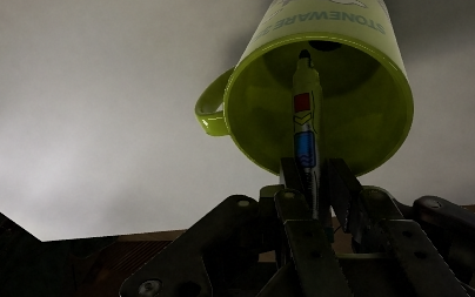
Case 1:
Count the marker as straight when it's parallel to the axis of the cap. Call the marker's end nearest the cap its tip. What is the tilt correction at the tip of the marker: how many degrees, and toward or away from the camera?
2° toward the camera
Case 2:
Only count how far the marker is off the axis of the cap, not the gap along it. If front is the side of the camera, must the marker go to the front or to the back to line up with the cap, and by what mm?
To the front, 3 mm.
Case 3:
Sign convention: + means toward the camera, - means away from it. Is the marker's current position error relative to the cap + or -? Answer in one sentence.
The error is -.
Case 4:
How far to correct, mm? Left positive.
-10 mm
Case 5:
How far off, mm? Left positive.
10 mm
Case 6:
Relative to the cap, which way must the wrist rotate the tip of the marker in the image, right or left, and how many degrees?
Right, 15 degrees
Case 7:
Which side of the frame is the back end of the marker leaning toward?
Right
